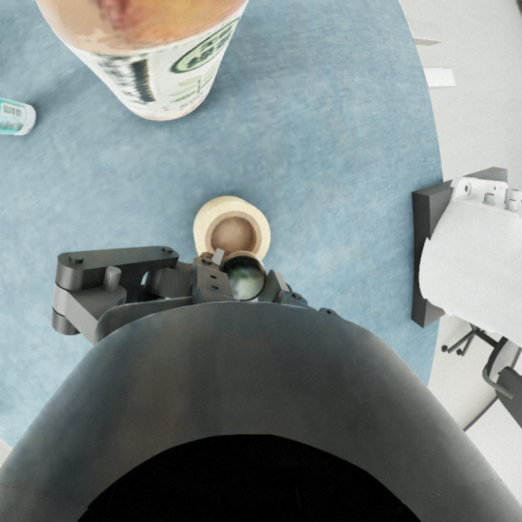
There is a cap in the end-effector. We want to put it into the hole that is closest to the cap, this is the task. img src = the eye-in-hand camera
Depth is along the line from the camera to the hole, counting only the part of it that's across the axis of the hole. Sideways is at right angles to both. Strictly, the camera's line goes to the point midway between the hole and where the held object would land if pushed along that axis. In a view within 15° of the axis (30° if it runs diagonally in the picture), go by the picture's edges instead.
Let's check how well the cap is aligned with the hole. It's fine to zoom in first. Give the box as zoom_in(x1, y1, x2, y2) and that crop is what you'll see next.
zoom_in(170, 180, 320, 330)
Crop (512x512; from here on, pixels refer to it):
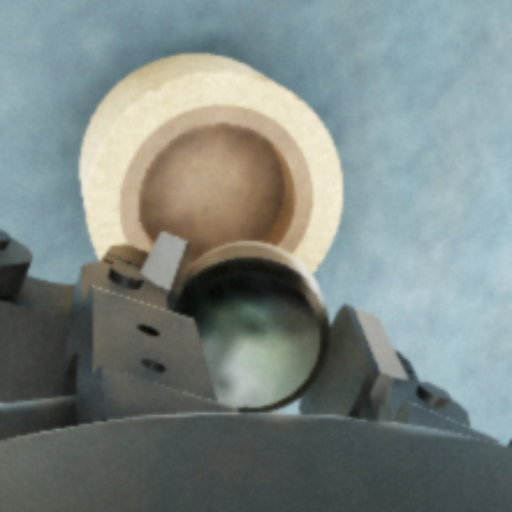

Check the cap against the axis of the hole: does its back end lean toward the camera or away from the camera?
Toward

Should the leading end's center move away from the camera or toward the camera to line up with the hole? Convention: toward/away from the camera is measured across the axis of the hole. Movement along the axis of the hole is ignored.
Toward

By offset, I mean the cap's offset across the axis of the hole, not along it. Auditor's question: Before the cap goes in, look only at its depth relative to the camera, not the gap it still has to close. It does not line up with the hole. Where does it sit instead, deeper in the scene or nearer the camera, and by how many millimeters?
Deeper in the scene, 17.5 mm
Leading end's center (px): (247, 317)
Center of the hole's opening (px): (218, 202)
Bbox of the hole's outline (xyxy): [138, 123, 294, 276]
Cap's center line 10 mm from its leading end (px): (247, 334)
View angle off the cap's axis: 18°
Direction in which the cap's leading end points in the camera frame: [-0.08, -0.27, 0.96]
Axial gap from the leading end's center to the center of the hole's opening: 15.4 mm
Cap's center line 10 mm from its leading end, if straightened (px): (259, 338)
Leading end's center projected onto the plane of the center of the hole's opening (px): (231, 288)
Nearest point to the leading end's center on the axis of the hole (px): (233, 225)
